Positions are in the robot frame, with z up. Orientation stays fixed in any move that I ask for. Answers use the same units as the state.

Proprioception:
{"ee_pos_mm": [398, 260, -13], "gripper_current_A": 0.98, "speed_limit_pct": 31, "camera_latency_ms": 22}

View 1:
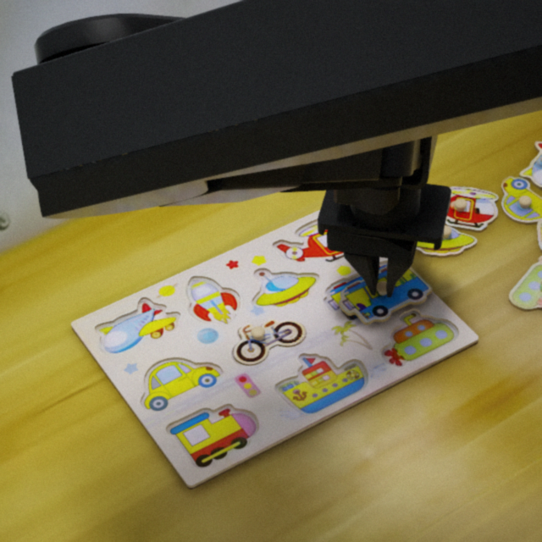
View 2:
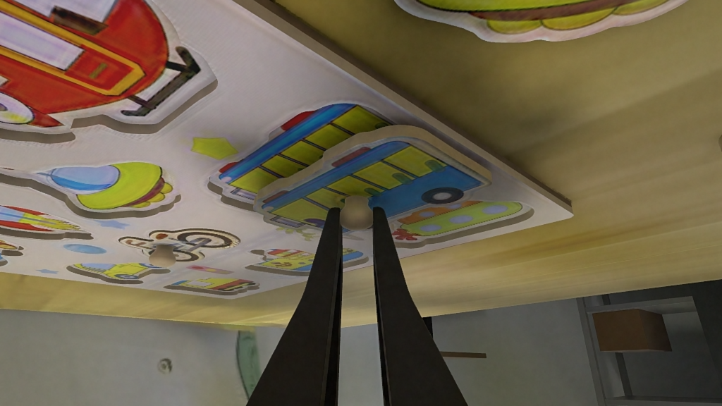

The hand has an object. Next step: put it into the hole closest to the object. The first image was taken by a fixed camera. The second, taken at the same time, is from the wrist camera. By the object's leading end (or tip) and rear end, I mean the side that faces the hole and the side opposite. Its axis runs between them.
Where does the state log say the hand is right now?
[398, 260, -13]
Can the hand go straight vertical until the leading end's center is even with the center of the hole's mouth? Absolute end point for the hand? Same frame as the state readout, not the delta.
[398, 260, -15]
